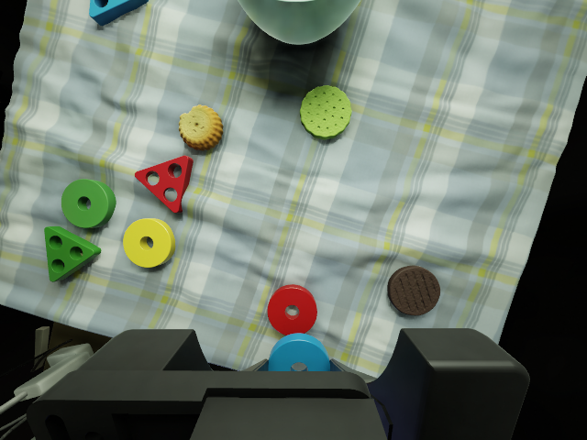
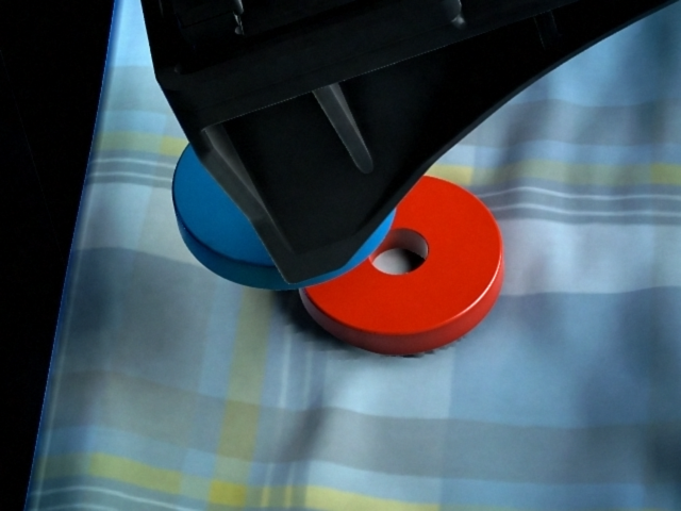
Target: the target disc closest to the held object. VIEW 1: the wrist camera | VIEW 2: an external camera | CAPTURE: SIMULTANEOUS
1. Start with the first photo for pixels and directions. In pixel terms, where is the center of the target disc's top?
(292, 312)

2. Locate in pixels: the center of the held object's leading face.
(299, 362)

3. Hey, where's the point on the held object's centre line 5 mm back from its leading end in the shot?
(299, 367)

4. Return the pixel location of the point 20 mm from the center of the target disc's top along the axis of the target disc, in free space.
(290, 325)

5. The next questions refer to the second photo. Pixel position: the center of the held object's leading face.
(286, 203)

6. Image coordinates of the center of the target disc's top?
(398, 250)

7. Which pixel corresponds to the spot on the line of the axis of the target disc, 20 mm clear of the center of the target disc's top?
(390, 189)

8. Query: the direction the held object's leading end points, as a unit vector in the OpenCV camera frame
[0.08, 0.62, 0.78]

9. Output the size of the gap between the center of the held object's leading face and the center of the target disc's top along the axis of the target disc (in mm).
29.4 mm

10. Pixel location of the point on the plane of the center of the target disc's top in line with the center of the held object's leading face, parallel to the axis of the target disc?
(302, 293)

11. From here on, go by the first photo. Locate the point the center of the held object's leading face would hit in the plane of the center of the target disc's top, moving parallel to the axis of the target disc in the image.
(299, 336)

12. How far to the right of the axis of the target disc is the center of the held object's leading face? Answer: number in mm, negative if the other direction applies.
7.4

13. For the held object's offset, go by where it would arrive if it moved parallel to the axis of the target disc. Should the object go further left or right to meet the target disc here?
left

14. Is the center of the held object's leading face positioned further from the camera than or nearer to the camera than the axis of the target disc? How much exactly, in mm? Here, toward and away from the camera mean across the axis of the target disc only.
Further, 21.8 mm

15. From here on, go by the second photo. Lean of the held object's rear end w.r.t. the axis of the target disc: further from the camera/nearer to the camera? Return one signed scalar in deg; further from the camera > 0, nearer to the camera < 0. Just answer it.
-0.9
